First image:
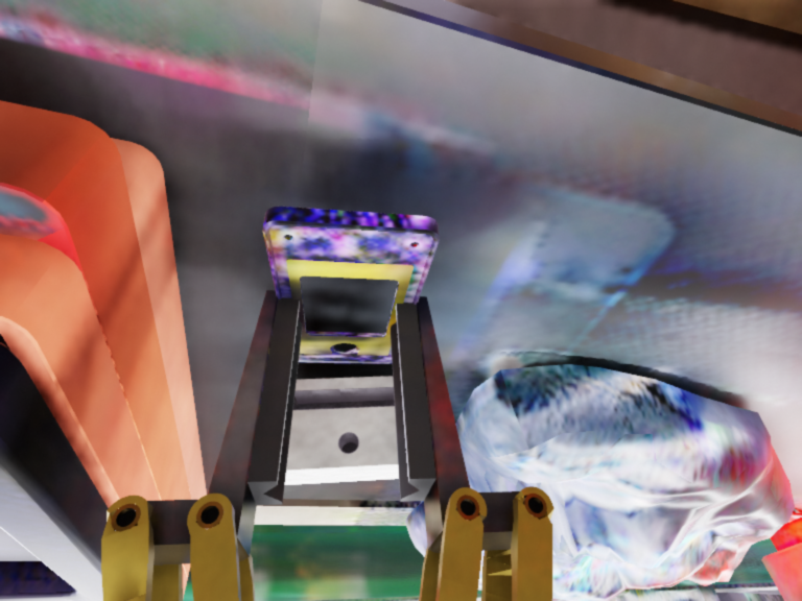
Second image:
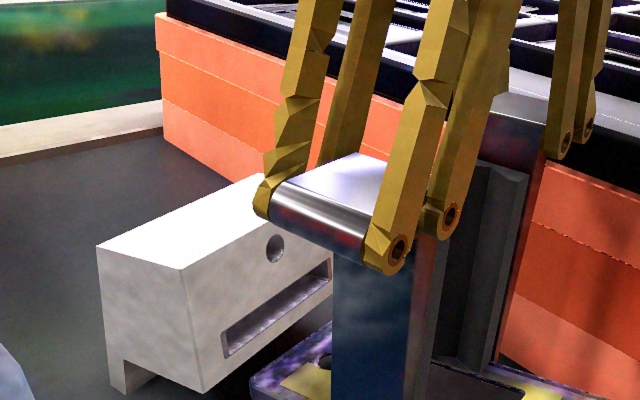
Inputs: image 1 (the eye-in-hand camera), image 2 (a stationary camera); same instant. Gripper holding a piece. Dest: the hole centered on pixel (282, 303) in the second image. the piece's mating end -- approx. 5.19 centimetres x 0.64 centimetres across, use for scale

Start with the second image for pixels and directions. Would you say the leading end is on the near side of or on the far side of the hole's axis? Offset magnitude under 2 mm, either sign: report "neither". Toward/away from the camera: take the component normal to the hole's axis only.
far side
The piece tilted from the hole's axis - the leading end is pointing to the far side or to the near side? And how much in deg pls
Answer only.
4 degrees to the far side
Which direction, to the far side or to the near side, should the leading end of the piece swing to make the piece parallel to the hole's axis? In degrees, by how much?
4 degrees to the near side
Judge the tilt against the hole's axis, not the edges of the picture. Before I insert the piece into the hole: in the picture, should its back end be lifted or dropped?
Lifted
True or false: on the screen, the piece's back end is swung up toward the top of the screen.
False
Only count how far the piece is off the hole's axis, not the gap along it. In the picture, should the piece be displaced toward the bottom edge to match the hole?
No
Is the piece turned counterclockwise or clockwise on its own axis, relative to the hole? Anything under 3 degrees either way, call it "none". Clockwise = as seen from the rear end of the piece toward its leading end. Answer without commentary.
none
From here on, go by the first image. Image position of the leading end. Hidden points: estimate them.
(344,357)
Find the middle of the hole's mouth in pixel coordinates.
(348,398)
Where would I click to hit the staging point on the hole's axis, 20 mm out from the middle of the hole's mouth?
(346,383)
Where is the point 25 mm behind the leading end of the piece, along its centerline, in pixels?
(345,336)
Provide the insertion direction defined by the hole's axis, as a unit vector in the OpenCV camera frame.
[-0.06, 0.52, 0.85]
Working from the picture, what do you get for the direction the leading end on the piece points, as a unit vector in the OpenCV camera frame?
[-0.14, 0.50, 0.85]
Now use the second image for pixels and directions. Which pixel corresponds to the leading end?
(296,351)
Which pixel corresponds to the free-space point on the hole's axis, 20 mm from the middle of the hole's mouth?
(330,317)
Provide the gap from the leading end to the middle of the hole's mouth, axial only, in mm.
2
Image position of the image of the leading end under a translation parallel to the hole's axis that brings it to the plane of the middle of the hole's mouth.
(292,350)
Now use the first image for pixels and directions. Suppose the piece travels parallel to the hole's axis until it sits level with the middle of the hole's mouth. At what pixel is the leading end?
(344,359)
